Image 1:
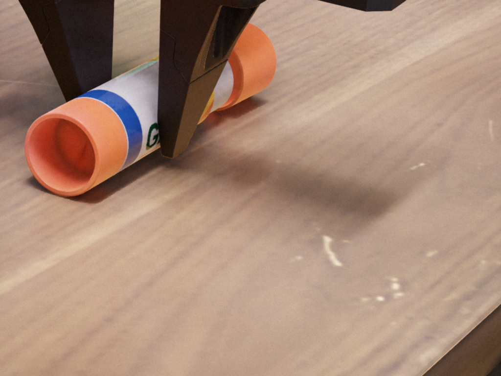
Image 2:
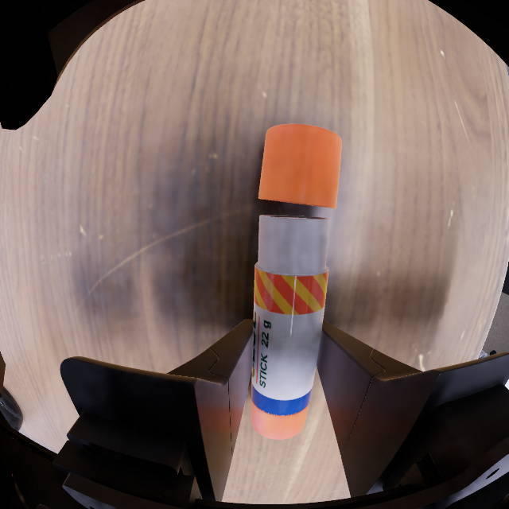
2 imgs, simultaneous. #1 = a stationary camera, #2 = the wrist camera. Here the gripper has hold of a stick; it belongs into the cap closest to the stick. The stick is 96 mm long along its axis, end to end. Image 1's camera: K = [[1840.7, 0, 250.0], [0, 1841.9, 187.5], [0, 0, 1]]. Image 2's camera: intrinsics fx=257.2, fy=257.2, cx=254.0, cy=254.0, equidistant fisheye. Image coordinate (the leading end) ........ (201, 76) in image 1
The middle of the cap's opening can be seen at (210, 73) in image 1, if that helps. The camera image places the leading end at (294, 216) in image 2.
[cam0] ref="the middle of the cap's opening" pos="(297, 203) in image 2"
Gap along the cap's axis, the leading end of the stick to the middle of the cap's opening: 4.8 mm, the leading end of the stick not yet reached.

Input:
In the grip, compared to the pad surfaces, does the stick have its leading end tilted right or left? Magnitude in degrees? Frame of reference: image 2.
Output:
0 degrees
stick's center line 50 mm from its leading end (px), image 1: (133, 114)
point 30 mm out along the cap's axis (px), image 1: (164, 94)
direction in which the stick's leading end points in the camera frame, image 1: [0.42, -0.30, 0.86]
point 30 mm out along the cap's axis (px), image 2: (286, 285)
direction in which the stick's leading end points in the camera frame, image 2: [0.03, -0.98, -0.19]
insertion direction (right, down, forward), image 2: [0.11, -0.97, -0.20]
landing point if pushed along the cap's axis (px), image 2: (295, 203)
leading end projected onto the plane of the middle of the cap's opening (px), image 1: (209, 73)
